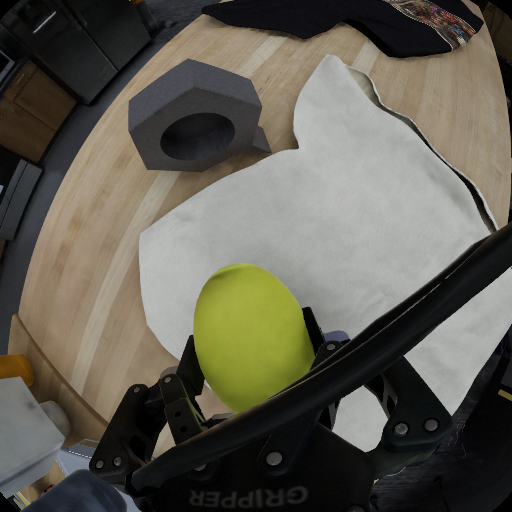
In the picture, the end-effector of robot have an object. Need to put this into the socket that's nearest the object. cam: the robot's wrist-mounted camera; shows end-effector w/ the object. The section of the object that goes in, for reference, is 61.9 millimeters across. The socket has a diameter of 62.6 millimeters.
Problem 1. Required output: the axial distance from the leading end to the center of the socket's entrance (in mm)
108.5 mm
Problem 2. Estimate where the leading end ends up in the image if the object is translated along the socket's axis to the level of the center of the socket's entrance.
(196, 128)
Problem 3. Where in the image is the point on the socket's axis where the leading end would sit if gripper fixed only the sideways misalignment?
(229, 267)
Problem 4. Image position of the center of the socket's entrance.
(198, 139)
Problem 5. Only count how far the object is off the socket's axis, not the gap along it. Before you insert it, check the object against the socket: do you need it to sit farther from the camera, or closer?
Farther
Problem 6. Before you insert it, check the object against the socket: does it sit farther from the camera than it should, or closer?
Closer
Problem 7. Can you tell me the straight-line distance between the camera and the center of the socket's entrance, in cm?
20.7 cm
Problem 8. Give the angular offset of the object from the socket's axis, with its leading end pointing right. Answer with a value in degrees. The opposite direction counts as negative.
-1
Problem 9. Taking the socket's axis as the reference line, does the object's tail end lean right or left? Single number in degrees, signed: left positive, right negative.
-1
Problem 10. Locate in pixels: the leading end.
(229, 264)
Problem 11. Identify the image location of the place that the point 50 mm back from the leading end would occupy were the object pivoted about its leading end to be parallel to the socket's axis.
(251, 341)
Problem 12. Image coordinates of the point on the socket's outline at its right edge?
(235, 131)
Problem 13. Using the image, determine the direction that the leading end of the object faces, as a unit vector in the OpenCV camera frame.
[-0.28, -0.95, 0.12]
